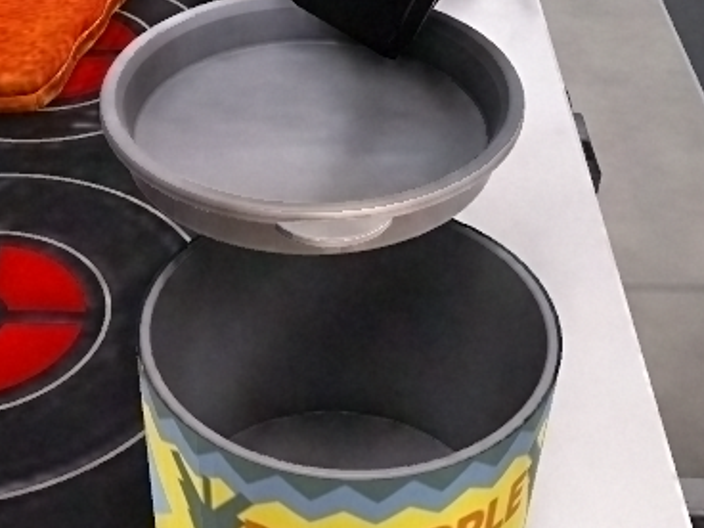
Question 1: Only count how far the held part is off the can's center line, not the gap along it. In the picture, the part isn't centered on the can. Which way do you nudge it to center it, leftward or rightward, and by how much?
Rightward, 7 mm

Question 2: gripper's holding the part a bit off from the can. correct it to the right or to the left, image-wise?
to the right

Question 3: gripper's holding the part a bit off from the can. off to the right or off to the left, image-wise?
to the left

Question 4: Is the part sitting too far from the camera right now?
Yes

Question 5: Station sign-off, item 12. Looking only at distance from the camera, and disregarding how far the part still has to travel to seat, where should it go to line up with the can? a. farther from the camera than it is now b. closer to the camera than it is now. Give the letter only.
b
